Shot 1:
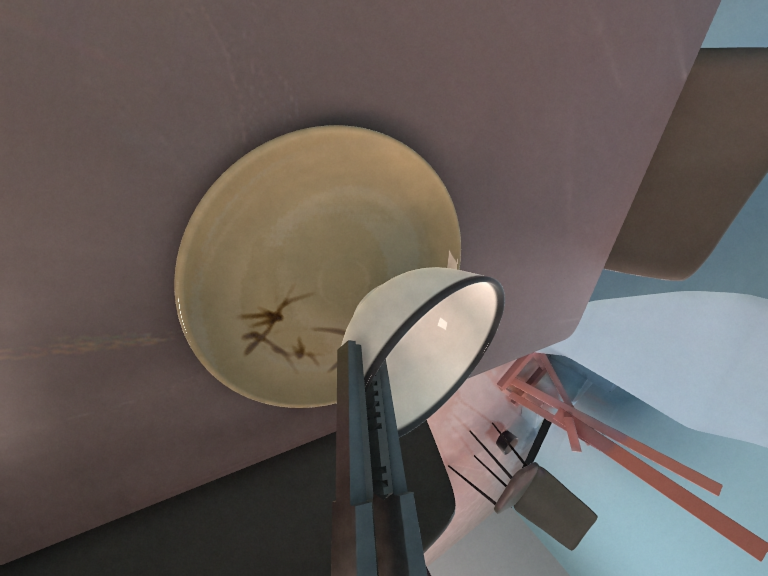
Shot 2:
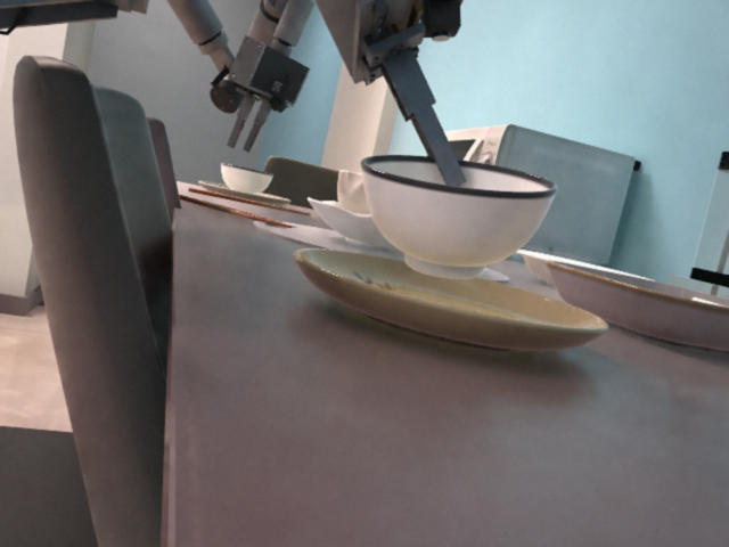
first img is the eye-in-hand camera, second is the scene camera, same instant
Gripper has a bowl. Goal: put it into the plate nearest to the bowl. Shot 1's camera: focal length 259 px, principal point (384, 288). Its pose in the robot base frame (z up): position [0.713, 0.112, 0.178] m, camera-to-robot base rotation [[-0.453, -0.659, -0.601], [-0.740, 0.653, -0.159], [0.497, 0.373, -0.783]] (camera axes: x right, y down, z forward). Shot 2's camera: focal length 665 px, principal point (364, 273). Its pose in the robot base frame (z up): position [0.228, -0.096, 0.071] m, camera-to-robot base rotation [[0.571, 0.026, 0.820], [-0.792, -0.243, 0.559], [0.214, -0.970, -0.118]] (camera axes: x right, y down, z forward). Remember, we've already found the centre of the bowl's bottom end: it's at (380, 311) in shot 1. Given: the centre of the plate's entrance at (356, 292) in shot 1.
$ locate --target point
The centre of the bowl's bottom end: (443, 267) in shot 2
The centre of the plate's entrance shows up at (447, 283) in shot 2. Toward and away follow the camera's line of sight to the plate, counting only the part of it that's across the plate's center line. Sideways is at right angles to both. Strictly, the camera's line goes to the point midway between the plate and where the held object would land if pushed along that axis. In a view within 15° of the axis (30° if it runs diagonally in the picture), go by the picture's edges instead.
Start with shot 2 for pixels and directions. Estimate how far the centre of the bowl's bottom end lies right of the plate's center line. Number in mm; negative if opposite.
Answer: -5.0
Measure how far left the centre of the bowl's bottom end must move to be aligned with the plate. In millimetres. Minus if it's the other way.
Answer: -5.0
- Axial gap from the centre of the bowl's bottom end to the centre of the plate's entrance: 11.4 mm
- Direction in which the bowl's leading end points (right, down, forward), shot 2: [-0.11, 0.95, 0.30]
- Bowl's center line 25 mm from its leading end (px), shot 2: (449, 227)
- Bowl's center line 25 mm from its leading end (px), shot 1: (402, 332)
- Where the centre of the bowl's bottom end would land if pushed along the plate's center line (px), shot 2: (439, 284)
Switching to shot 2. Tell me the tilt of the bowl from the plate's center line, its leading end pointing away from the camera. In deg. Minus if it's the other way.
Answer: 11
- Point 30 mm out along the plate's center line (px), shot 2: (458, 238)
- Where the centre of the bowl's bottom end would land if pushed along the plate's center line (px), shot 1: (372, 304)
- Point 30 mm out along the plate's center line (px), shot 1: (376, 311)
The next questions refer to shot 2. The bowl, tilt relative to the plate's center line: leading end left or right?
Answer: Right
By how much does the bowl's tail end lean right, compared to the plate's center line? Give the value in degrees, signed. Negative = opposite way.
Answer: -4
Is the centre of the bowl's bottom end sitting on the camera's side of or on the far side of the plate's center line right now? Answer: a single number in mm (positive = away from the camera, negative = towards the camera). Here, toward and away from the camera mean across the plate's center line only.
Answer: -18.0
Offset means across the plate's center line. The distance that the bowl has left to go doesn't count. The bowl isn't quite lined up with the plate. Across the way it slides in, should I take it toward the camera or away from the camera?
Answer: away
